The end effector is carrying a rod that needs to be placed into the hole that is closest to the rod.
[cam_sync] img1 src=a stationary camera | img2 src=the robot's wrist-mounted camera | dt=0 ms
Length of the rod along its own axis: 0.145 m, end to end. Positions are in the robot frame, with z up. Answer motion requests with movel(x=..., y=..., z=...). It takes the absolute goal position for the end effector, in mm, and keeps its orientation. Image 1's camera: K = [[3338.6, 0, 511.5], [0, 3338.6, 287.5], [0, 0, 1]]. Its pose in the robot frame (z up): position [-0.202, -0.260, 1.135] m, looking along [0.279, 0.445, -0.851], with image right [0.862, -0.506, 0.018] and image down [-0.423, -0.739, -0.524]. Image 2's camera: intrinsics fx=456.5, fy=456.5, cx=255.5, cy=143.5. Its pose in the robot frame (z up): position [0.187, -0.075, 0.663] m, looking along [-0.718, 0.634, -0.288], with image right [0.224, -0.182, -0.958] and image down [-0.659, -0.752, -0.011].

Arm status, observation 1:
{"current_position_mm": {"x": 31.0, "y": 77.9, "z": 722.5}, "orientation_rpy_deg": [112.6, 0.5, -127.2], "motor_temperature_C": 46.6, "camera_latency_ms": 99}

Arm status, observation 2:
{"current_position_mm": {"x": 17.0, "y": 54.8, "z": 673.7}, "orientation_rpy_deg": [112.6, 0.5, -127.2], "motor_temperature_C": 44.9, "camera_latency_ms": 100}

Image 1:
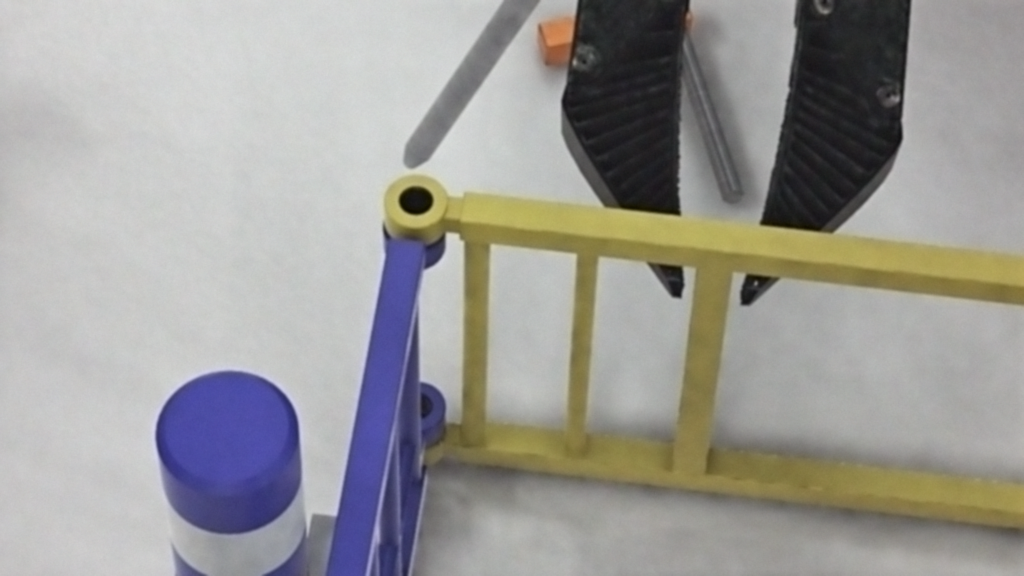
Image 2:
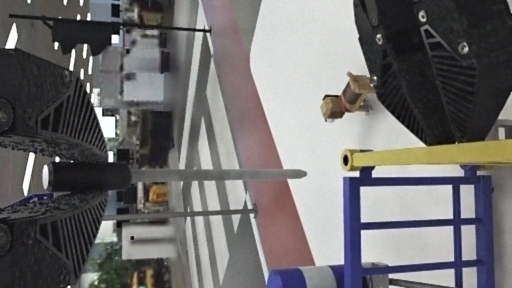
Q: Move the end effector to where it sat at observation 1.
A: movel(x=31.0, y=77.9, z=722.5)
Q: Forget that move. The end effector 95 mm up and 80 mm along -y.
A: movel(x=17.0, y=-25.2, z=768.7)
